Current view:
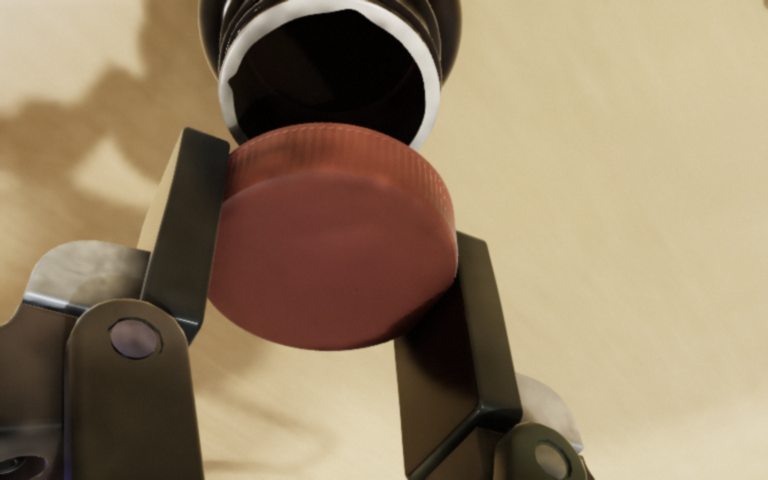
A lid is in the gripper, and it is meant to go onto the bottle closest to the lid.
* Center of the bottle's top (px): [330, 102]
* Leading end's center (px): [328, 224]
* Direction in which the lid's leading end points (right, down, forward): [-0.02, -0.70, 0.71]
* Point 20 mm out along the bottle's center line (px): [328, 179]
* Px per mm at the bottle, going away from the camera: 5.5
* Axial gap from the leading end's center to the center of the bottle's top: 9.7 mm
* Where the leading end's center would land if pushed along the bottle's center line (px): [329, 187]
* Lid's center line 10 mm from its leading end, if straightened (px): [327, 266]
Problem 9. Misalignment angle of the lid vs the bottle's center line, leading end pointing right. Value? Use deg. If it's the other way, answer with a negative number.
1
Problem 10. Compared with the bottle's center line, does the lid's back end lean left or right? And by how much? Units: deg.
Left, 1 degree
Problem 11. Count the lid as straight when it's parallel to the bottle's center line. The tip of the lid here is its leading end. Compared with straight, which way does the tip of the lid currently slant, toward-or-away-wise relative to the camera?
Toward the camera
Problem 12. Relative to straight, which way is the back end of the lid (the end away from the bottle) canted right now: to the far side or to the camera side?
Far side
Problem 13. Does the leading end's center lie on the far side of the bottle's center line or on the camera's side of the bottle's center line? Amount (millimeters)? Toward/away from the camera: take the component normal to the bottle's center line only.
Far side, 17.2 mm
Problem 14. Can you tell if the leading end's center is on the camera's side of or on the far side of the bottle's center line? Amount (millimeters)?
Far side, 17.2 mm
